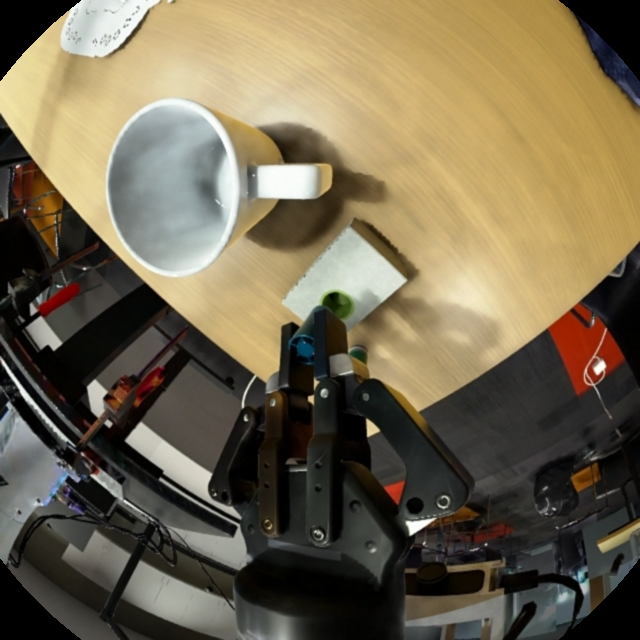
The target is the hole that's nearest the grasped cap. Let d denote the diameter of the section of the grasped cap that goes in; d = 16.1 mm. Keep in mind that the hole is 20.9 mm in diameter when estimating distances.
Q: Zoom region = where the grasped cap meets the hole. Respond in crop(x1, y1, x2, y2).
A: crop(280, 260, 390, 370)
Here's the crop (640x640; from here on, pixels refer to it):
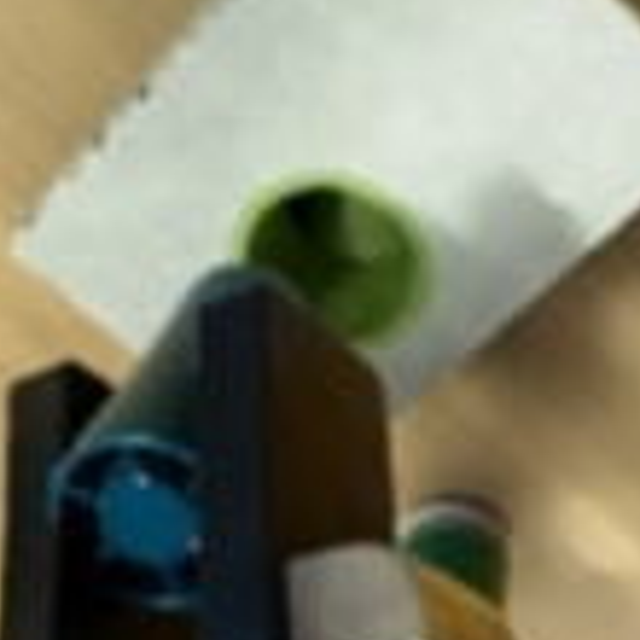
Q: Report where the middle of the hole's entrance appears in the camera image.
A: (330, 266)
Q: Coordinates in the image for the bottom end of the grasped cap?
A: (246, 320)
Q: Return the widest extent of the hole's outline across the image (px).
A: 177 px
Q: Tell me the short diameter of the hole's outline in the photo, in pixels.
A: 151 px
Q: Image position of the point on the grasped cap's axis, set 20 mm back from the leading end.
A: (195, 427)
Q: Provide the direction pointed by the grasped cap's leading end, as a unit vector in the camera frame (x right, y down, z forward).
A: [0.24, -0.51, 0.82]
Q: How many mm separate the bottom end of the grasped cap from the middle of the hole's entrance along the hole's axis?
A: 25 mm
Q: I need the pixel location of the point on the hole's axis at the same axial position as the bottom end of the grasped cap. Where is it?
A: (288, 381)
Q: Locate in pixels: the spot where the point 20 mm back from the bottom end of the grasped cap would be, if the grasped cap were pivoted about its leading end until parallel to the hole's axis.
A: (199, 430)
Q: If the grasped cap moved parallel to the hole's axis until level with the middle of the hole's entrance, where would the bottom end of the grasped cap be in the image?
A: (294, 210)
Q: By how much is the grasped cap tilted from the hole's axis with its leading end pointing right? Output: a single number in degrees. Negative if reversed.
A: 1
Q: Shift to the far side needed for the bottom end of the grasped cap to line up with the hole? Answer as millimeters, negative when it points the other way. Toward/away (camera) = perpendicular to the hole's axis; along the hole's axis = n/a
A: 5
